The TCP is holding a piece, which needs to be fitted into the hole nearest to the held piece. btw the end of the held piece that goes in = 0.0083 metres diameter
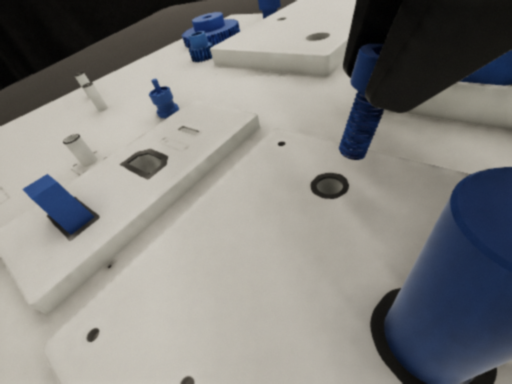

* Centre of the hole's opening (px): [329, 185]
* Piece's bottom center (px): [351, 152]
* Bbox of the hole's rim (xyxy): [316, 176, 343, 194]
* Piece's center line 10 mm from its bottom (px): [362, 123]
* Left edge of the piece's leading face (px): [337, 149]
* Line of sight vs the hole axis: 45°
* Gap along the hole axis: 13 mm
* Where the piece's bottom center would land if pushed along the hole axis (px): [348, 181]
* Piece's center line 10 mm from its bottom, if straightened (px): [354, 123]
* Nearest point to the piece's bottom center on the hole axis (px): [330, 156]
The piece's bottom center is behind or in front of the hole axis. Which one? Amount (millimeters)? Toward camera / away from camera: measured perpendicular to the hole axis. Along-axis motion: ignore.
2 mm behind
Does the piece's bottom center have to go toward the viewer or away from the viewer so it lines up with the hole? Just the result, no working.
Toward
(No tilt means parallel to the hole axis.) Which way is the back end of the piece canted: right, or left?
It's canted right.
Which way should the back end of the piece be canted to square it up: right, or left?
It should be canted left.
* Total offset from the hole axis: 7 mm
